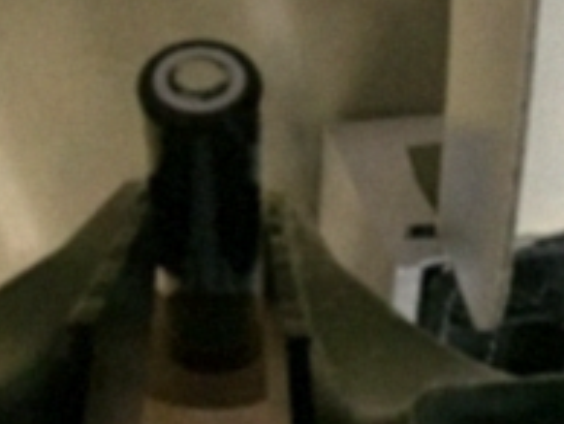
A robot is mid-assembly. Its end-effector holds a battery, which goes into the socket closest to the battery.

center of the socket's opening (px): (213, 338)
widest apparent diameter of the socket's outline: 106 px
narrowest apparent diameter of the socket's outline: 68 px
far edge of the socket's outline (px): (212, 306)
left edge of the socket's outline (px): (159, 339)
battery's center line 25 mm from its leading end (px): (208, 242)
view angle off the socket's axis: 50 degrees
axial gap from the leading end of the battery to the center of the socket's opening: 6 mm
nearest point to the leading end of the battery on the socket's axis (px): (212, 315)

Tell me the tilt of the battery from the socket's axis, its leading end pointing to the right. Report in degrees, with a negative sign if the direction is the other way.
1

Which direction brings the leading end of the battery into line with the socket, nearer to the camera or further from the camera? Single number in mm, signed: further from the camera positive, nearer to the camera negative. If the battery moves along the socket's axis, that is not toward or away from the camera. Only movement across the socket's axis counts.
-1

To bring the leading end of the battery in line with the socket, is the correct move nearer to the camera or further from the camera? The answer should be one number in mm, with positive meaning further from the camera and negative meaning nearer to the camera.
-1

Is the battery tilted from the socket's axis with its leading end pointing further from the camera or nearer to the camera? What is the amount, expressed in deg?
21 degrees further
